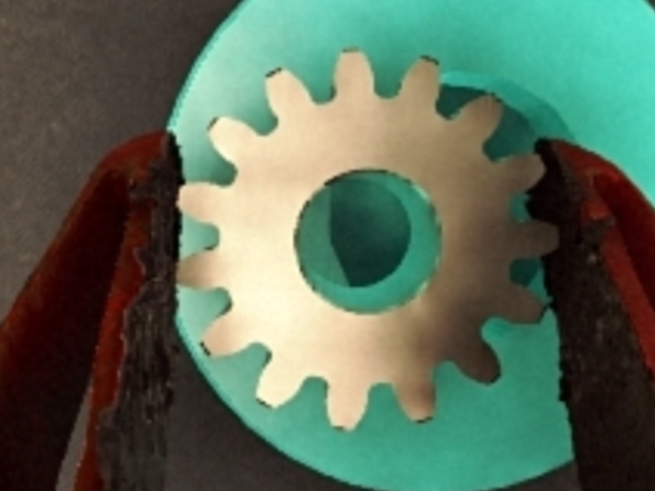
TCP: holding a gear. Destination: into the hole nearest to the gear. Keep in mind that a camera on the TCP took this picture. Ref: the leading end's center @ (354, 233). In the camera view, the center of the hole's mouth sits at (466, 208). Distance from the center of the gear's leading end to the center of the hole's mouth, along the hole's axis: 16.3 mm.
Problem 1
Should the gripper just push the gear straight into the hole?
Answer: Not yet. Swing the gear's back end 5° right, pivoting on its leading end. Shift the gear 20.1 mm right and 2.4 mm up in the image. Then guide it straight in.
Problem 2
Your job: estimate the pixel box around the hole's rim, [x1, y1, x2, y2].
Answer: [329, 72, 593, 341]
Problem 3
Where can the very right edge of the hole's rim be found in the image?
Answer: (593, 200)
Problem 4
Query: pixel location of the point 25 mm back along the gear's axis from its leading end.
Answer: (368, 241)
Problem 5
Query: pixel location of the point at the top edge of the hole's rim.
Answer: (462, 71)
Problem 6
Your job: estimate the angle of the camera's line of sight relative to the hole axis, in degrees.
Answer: 16°
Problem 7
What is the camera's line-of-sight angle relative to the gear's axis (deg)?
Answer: 4°
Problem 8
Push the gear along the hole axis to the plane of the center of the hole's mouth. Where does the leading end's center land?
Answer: (340, 226)
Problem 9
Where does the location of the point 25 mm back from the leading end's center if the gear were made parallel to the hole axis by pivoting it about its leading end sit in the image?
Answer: (387, 246)
